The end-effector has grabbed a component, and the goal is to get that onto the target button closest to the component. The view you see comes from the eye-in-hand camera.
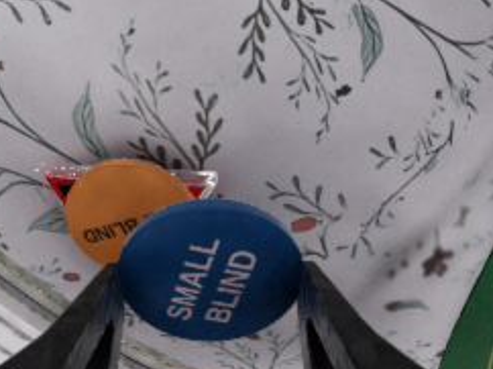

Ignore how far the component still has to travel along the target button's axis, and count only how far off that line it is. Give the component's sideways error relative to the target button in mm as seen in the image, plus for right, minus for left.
+26.9 mm
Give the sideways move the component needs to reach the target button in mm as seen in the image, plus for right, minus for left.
-26.9 mm
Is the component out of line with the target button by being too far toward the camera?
Yes
